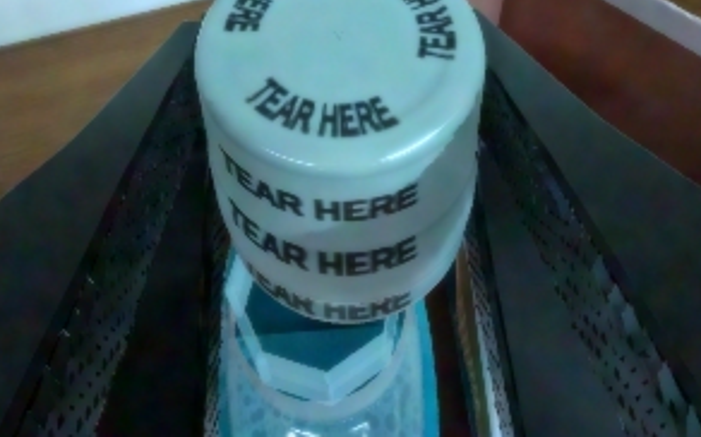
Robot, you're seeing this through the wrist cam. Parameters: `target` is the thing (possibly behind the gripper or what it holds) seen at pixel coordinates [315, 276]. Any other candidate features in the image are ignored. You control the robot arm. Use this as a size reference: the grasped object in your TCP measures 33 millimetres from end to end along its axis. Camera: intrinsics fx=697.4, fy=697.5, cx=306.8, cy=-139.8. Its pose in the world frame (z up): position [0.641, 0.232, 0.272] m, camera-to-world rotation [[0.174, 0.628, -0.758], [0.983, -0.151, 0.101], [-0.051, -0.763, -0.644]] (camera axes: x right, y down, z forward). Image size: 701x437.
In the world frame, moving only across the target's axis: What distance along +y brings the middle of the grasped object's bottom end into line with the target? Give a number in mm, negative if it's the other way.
-5.3
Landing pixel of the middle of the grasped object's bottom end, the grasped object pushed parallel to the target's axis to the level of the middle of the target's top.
(347,249)
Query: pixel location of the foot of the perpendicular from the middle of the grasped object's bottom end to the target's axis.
(309,222)
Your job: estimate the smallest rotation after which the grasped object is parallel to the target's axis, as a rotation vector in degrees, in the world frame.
[0, 4, 0]
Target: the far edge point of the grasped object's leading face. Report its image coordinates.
(335,92)
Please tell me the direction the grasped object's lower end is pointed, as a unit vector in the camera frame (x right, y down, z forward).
[0.06, 0.81, 0.59]
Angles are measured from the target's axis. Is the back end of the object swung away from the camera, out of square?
Yes
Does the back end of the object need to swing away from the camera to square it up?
No
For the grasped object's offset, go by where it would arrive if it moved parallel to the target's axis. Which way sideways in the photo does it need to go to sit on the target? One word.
left
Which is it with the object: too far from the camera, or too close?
Too far from the camera, 3.3 mm.
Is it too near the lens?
No
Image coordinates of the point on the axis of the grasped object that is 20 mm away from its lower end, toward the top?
(341,103)
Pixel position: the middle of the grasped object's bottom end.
(345,193)
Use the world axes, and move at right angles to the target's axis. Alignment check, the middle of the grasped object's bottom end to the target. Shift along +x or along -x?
+x
